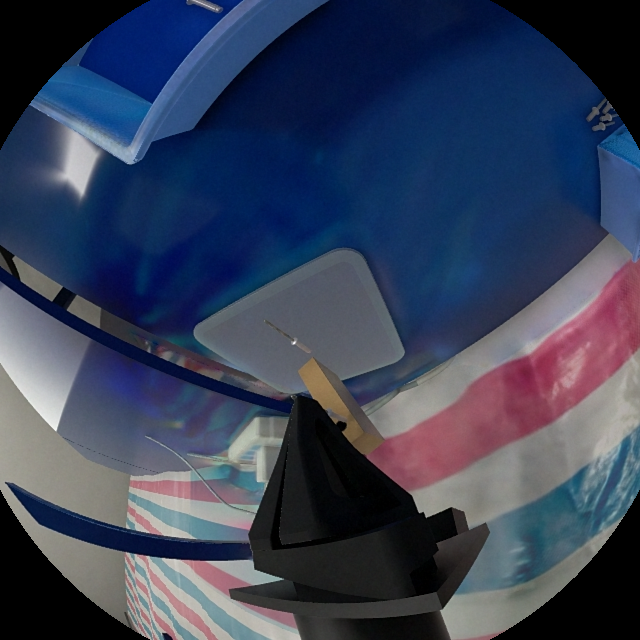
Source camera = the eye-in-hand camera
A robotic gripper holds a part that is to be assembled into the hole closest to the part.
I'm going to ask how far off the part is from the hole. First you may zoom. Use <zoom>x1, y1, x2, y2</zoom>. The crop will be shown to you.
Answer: <zoom>300, 370, 400, 470</zoom>
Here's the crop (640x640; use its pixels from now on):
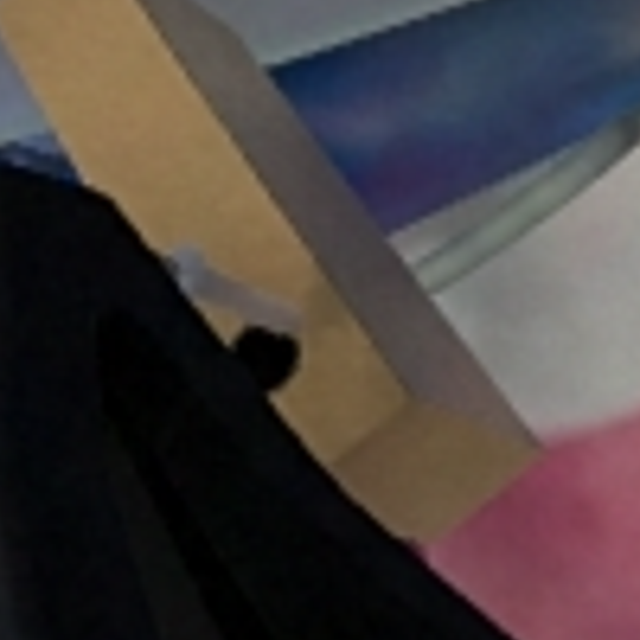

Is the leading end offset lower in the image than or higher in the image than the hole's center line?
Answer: higher

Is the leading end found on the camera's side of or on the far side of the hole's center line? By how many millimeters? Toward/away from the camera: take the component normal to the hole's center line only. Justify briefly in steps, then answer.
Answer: Leading end at [297, 324], hole at [262, 357]
Gap along the axis ≈ 2.0 mm
Pushed straight in, it lands at [307, 329]
Its miss has a component of 27.7 px towards the camera
Scale that way ≈ 8.3 px/mm
Offset = 27.7 / 8.3 = 3.3 mm
Answer: camera's side, 3.3 mm

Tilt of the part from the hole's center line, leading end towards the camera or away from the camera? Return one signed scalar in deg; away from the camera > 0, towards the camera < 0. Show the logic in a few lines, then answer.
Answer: Leading end at [297, 324]
10 mm back along its center line: [232, 297]
If it were straight, that would be at [248, 301]
The difference has a component of 17.6 px away from the camera
At about 8.63 px/mm, that's 17.6 / 8.63 = 2.0 mm
Its tail end leans asin(2.0 / 10) = 12° that way, so its leading end points towards the camera
Answer: -12
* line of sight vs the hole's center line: 32 degrees
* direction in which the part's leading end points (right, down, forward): [0.69, 0.52, 0.50]
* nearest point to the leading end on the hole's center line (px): [253, 353]
